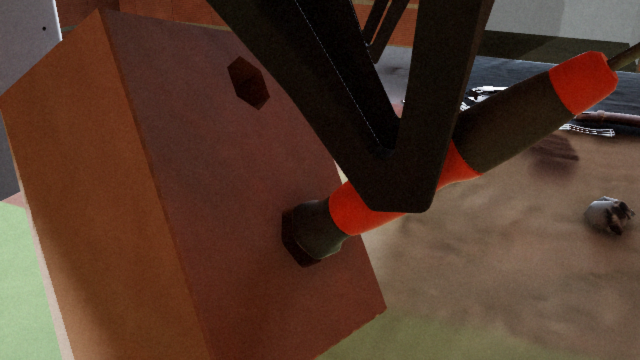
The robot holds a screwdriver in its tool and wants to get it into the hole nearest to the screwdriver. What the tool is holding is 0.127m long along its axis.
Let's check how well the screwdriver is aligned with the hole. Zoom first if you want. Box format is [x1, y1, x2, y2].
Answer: [220, 60, 500, 340]
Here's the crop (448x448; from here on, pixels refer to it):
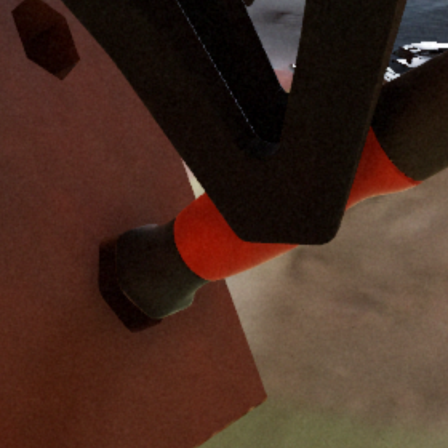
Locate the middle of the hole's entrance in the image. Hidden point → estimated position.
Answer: (132, 281)
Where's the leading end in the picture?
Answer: (140, 278)
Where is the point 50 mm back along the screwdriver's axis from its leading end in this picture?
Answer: (377, 146)
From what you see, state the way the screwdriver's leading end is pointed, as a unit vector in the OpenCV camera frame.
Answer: [-0.68, 0.43, 0.59]
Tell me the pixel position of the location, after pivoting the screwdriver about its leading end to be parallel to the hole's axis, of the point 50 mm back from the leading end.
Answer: (404, 181)
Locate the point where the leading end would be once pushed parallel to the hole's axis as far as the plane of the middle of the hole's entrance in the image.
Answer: (132, 281)
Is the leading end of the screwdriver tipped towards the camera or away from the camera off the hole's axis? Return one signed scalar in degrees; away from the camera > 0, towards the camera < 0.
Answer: 4
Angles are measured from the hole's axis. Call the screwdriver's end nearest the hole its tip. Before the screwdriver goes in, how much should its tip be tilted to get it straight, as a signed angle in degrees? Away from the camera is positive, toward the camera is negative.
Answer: -4°
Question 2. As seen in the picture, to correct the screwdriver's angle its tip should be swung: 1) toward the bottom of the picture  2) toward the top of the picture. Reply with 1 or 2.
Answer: 2
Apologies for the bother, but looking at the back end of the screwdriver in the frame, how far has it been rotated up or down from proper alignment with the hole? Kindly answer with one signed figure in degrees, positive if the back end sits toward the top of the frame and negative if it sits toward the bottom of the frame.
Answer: +7°
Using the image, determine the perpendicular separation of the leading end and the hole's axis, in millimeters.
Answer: 0 mm
